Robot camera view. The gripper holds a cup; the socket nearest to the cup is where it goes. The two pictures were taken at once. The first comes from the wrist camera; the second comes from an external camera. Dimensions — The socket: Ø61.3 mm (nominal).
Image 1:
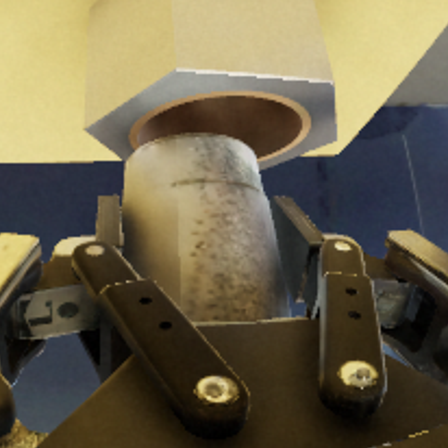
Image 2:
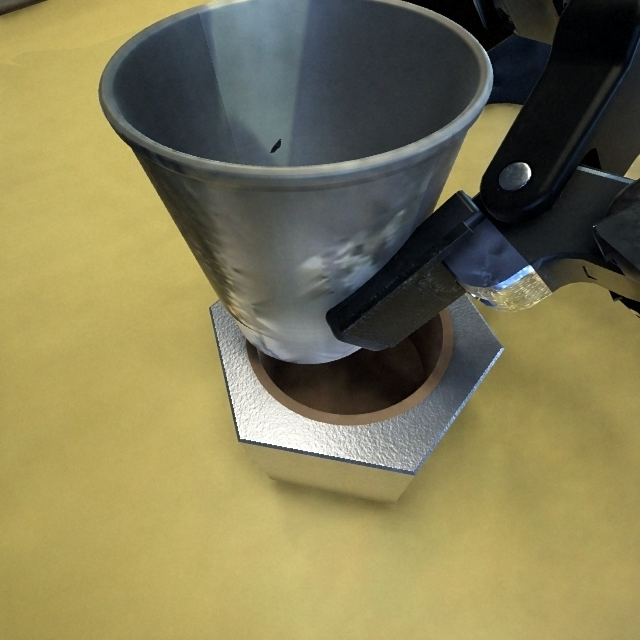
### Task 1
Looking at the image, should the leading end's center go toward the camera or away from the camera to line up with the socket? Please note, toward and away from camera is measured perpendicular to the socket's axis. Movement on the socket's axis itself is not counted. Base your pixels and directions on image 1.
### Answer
Toward
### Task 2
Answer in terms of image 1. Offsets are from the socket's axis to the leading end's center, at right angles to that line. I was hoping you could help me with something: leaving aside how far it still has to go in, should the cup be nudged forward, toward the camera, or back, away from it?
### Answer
forward
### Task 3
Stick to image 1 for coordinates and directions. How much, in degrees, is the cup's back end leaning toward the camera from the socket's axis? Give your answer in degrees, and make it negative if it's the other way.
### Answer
3
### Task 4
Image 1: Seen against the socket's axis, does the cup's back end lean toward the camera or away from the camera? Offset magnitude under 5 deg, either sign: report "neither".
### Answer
neither
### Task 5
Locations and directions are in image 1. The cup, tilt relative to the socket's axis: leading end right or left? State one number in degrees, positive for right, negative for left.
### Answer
-1
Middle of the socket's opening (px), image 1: (220, 136)
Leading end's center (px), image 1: (190, 161)
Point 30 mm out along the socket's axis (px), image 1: (226, 216)
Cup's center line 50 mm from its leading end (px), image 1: (197, 296)
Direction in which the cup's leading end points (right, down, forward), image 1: [-0.01, -0.91, 0.42]
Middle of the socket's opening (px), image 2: (347, 326)
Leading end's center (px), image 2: (311, 300)
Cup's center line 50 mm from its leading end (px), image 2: (303, 164)
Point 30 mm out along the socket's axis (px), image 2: (348, 266)
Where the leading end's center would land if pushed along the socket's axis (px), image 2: (312, 311)
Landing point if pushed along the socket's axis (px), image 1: (189, 145)
